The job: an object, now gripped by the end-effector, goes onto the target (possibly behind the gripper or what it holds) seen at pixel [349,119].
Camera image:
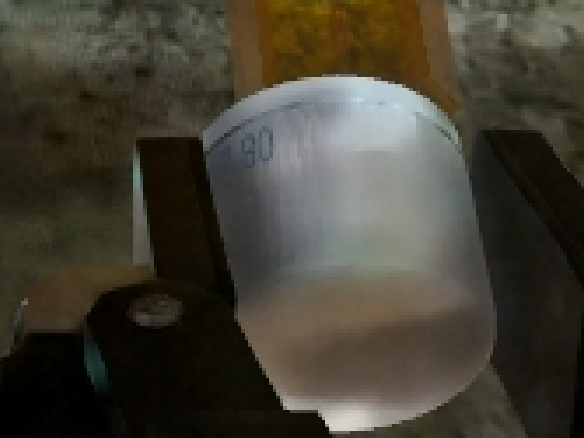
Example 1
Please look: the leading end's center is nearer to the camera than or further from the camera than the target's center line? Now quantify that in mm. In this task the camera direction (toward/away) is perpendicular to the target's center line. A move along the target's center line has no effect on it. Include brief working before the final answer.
Leading end at [323, 171], target at [349, 119]
Gap along the axis ≈ 7.4 mm
Pushed straight on, it lands at [314, 111]
Its miss has a component of 12.4 px nearer to the camera
Scale that way ≈ 3.51 px/mm
Offset = 12.4 / 3.51 = 3.5 mm
=> nearer, 3.5 mm
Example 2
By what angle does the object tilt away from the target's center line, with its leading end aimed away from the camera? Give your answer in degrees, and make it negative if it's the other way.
19
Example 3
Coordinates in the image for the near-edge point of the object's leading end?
[307, 76]
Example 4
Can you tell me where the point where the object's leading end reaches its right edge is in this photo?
[463, 153]
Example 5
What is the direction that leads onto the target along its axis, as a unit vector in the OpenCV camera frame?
[-0.04, -0.86, 0.51]
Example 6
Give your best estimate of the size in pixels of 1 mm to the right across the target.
8.7
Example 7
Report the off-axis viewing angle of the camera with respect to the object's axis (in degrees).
49 deg
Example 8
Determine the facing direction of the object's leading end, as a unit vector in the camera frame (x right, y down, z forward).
[0.02, -0.65, 0.76]
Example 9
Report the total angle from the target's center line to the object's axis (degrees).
19 deg
